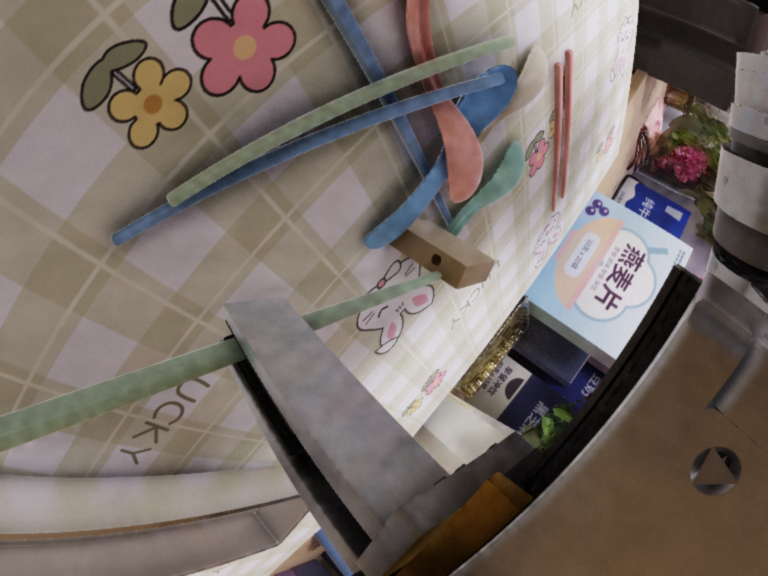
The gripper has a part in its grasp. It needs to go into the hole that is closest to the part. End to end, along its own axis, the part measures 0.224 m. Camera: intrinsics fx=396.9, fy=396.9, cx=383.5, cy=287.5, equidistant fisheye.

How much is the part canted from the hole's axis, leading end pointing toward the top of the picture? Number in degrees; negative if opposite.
4

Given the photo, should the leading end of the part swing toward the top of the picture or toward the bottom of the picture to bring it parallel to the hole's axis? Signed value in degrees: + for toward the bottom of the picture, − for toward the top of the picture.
4

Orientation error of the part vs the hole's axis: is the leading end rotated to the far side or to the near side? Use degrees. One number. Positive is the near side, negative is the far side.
-3

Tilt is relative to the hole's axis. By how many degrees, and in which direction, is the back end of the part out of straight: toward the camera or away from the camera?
3°, toward the camera

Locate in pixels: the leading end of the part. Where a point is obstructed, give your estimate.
(438, 275)

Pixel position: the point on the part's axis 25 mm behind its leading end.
(415, 283)

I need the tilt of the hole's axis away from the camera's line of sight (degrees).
33

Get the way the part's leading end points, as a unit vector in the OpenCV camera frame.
[0.59, -0.20, 0.78]

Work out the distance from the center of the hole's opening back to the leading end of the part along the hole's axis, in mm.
2.3

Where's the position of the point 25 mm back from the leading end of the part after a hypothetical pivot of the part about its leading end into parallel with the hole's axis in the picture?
(412, 280)

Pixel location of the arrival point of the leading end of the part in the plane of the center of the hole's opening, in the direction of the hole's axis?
(440, 274)
